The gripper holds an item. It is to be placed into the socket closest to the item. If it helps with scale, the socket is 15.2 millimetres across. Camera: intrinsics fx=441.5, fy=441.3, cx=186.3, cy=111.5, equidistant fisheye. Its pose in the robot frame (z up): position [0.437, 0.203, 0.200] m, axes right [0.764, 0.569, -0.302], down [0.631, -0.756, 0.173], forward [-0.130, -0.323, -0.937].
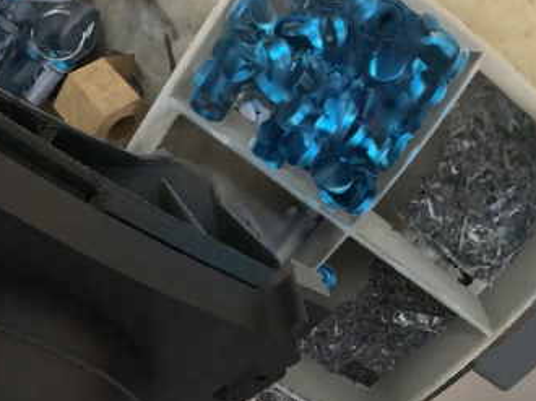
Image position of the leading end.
[153, 157]
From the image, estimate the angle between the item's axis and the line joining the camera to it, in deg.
71°
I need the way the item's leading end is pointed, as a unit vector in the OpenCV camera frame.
[-0.66, -0.67, 0.35]
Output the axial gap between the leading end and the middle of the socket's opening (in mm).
20 mm
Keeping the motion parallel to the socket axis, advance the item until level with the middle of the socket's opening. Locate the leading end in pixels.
[122, 124]
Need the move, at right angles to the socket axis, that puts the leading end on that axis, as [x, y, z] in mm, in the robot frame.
[0.2, -2.6, -0.8]
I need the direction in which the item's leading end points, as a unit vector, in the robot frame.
[-0.97, 0.01, -0.24]
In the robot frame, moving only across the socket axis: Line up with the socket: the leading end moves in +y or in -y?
-y
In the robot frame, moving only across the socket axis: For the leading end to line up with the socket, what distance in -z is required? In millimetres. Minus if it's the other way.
1
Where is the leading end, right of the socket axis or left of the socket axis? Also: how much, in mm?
Right, 2 mm
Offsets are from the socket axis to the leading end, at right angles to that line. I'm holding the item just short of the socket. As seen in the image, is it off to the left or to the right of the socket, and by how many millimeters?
To the right, 2 mm
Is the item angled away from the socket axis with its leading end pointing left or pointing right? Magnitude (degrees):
0°
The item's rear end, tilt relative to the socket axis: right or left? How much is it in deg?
0°
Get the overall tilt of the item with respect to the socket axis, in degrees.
2°
